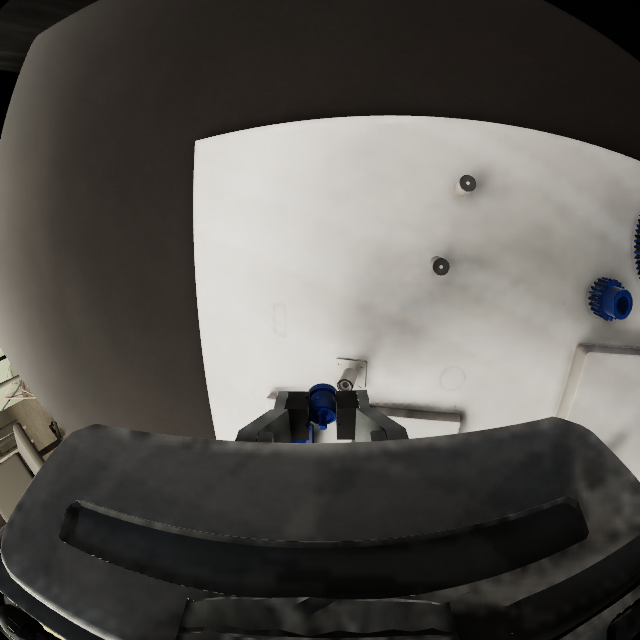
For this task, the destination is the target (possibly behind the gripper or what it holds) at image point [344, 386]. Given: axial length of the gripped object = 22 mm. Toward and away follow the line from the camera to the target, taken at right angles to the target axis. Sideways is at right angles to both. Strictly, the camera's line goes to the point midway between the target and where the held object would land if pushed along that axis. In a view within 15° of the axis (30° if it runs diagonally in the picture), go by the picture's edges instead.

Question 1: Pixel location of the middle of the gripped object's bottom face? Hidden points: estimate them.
(322, 393)

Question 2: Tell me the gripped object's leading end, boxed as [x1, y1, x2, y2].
[308, 382, 337, 403]

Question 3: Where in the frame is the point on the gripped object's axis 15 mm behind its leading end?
(322, 416)

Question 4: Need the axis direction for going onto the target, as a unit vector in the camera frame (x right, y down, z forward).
[0.27, -0.25, 0.93]

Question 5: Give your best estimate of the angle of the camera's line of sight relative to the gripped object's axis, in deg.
44.2 degrees

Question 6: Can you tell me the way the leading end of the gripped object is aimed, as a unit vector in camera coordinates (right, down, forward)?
[0.01, -0.51, 0.86]

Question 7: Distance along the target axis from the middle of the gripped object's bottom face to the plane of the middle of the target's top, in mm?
11 mm

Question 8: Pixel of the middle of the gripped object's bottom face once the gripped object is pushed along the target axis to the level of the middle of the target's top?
(328, 384)

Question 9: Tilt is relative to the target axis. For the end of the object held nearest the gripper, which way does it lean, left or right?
right

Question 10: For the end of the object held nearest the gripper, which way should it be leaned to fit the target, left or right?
left

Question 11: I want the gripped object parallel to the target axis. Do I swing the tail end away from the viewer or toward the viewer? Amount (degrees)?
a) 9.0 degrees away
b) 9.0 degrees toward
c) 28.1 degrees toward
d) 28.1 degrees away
b

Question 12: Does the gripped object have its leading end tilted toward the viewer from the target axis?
yes

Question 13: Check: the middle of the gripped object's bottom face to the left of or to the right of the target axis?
left

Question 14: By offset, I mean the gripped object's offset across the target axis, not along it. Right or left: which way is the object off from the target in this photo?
It's off to the left.
